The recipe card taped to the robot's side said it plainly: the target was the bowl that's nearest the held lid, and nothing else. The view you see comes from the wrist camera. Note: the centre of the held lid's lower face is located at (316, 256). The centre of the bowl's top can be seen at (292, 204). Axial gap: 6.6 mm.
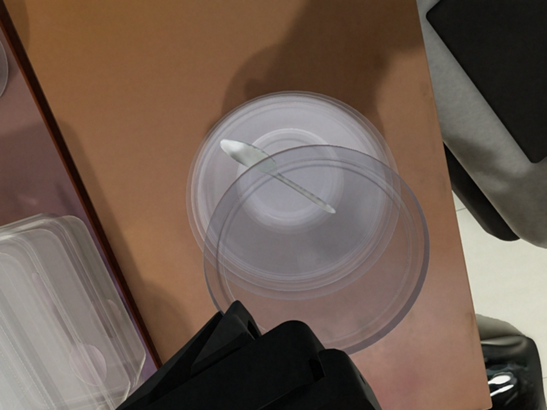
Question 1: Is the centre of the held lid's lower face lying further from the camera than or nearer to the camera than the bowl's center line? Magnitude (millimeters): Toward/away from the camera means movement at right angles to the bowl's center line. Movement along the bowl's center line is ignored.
further, 30 mm
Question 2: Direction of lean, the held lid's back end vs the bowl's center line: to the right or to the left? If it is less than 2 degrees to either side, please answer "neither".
right
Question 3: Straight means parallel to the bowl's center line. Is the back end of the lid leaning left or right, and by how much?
Right, 5°
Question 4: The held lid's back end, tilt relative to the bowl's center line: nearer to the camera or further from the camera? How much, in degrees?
nearer, 1 degree
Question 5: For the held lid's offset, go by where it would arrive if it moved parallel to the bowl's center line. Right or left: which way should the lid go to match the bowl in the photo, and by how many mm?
Left, 7 mm
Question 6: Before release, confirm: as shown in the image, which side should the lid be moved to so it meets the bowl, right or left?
Left
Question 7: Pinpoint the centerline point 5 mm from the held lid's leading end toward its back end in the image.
(317, 260)
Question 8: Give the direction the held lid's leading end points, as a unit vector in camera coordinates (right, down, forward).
[-0.05, -0.21, 0.98]
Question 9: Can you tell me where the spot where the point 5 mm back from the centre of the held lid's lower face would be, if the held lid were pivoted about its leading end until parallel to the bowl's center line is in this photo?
(316, 260)
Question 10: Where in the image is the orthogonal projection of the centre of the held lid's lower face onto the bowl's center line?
(292, 207)
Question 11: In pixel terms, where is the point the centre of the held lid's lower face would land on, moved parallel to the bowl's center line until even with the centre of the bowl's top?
(314, 252)
